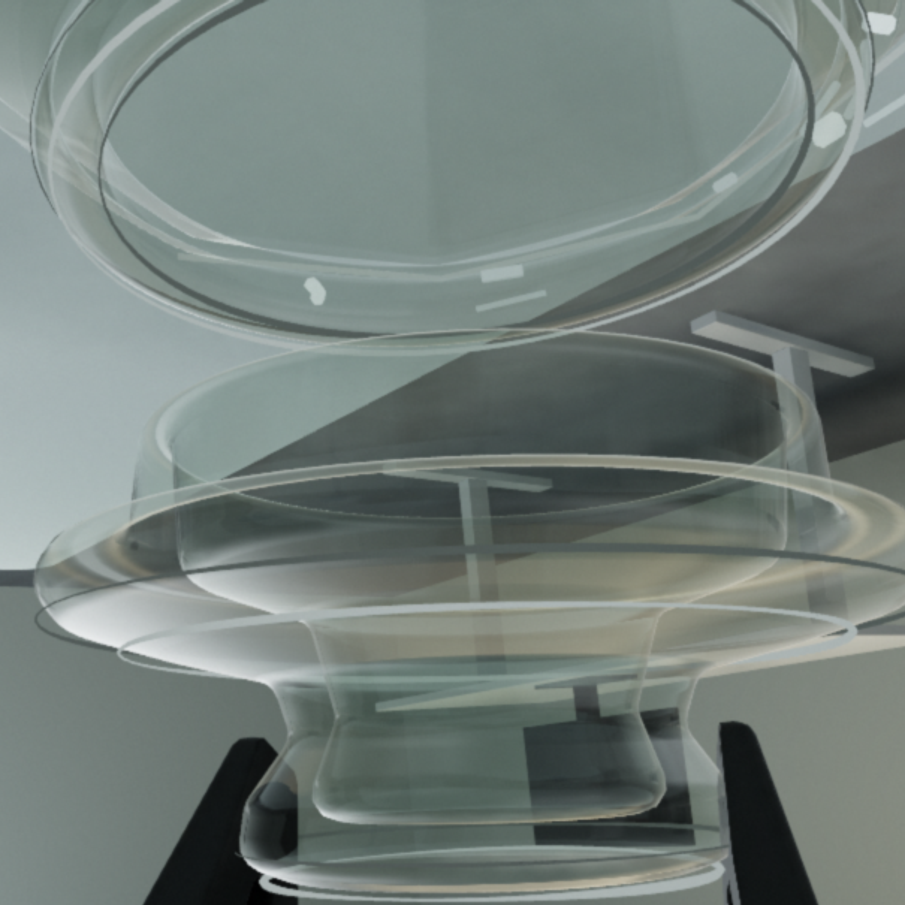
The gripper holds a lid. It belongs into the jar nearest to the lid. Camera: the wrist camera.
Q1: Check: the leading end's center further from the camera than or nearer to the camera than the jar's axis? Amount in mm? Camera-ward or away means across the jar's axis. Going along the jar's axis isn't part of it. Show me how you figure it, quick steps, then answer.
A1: Leading end at [478, 447], jar at [454, 201]
Gap along the axis ≈ 30.1 mm
Pushed straight in, it lands at [453, 209]
Its miss has a component of 7.8 px further from the camera
Scale that way ≈ 4.16 px/mm
Offset = 7.8 / 4.16 = 1.9 mm
=> 1.9 mm further
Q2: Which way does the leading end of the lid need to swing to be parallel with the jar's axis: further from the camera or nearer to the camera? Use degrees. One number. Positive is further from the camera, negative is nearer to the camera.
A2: 1
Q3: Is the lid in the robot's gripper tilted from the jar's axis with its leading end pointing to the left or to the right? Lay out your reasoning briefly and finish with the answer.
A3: Leading end at [478, 447]
30 mm back along its center line: [486, 703]
If it were straight, that would be at [504, 702]
The difference has a component of 18.1 px to the left
At about 8.79 px/mm, that's 18.1 / 8.79 = 2.1 mm
Its back end leans asin(2.1 / 30) = 4° that way, so its leading end points to the right
=> right
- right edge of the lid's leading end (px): [806, 434]
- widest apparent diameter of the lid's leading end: 679 px
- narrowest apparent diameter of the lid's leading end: 192 px
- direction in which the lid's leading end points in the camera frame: [-0.03, -0.99, 0.14]
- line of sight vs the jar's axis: 62°
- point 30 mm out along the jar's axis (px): [479, 441]
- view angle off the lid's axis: 74°
